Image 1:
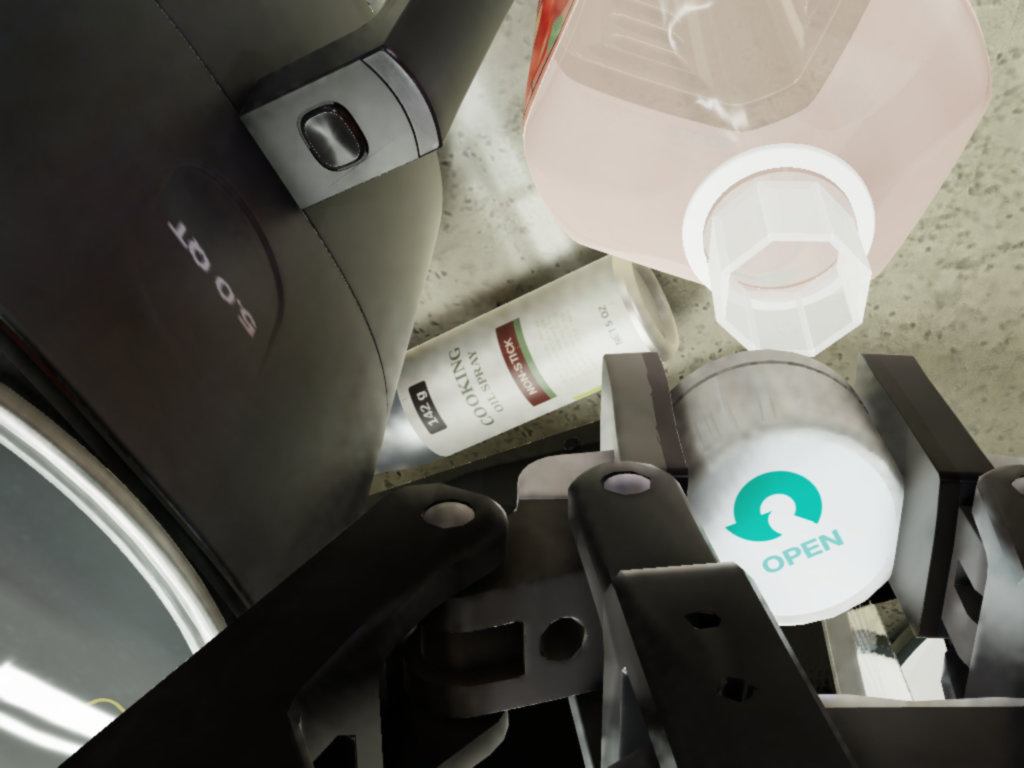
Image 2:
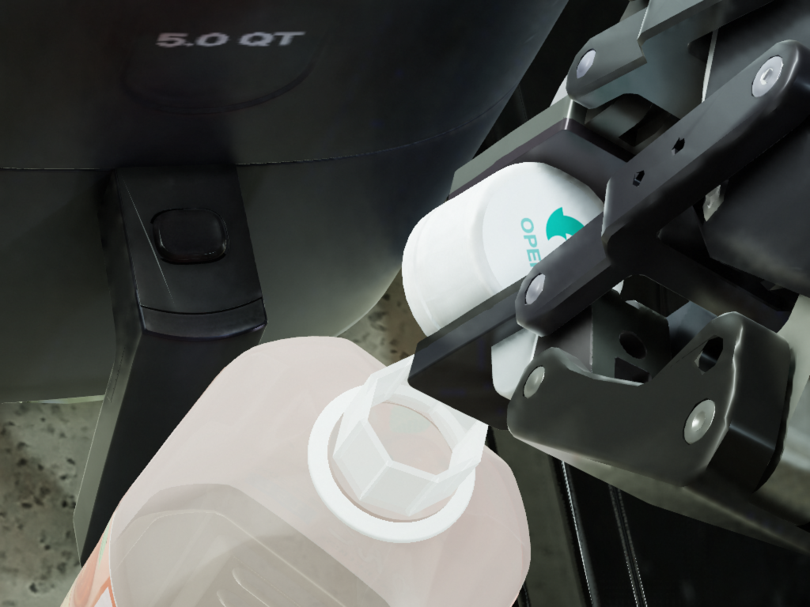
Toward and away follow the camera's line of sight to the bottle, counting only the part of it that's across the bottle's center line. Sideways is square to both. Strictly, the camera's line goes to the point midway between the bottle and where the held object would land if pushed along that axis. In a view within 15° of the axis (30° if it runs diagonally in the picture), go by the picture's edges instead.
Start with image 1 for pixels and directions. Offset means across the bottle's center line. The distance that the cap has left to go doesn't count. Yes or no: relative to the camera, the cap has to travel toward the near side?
Yes
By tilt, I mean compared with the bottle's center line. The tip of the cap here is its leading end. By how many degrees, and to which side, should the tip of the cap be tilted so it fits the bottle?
4° to the right
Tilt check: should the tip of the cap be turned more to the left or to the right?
right
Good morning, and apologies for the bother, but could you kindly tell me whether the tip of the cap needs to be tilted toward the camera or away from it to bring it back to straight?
Toward
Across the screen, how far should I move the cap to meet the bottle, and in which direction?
9.7 mm to the right
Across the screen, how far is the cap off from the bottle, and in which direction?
9.7 mm to the left
